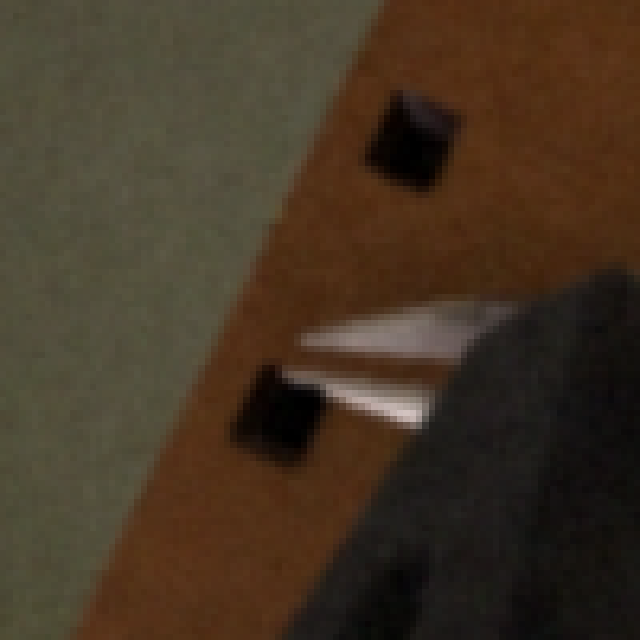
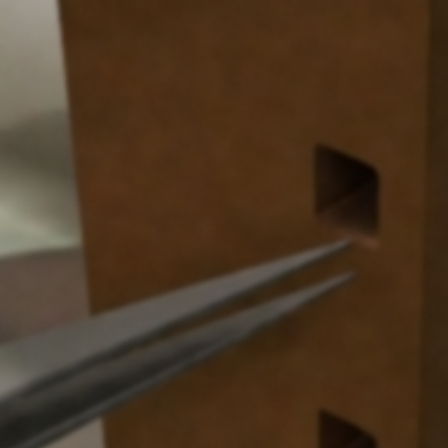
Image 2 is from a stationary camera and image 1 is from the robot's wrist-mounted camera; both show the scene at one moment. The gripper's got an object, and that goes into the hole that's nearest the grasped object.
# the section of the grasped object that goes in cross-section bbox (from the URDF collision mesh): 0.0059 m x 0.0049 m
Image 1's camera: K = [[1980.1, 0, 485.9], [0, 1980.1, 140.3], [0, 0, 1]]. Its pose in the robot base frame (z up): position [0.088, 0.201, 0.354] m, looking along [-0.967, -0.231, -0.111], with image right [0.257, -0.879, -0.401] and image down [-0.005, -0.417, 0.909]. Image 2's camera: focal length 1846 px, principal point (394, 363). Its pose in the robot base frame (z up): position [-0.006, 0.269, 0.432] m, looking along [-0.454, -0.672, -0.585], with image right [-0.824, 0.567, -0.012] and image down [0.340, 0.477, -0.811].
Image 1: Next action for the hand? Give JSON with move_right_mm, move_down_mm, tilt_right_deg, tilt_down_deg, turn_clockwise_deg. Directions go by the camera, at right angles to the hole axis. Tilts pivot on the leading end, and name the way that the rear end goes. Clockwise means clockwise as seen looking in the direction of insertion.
{"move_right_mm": -1.0, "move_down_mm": 4.7, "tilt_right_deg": -23, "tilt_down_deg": -3, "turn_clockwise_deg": 1}
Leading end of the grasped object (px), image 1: (291, 357)
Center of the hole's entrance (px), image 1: (278, 416)
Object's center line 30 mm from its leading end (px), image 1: (424, 371)
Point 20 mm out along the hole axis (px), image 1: (248, 421)
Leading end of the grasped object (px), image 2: (352, 258)
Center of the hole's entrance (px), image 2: (346, 196)
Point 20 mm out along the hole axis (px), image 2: (151, 318)
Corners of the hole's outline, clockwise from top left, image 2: (313, 140), (379, 168), (378, 252), (315, 223)
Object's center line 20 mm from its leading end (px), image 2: (105, 362)
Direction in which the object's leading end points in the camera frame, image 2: [0.87, -0.38, 0.32]
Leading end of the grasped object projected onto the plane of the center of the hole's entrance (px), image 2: (358, 255)
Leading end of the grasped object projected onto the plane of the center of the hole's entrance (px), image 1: (292, 357)
